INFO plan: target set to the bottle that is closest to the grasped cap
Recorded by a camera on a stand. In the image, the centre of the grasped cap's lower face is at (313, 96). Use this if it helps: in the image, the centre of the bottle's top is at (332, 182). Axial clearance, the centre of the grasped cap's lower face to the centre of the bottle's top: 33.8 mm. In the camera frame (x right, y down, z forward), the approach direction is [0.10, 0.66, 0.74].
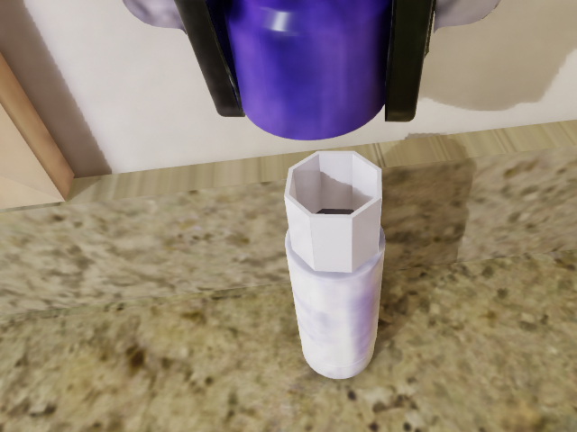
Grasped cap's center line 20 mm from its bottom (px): (308, 19)
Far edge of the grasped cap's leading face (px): (312, 57)
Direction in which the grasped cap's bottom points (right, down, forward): [0.10, 0.65, 0.76]
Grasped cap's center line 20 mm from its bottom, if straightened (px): (308, 18)
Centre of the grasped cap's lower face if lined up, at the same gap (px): (328, 87)
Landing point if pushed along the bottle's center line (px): (320, 190)

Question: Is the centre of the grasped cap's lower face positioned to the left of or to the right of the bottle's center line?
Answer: Left

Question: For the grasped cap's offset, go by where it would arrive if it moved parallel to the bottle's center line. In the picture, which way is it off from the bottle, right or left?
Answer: left

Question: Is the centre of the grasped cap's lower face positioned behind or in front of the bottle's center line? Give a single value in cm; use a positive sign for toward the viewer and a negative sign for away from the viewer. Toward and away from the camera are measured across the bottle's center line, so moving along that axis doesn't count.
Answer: 0.32

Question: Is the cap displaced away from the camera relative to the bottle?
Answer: No

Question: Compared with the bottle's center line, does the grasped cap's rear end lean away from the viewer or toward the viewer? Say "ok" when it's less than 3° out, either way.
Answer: ok
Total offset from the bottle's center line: 0.51 cm
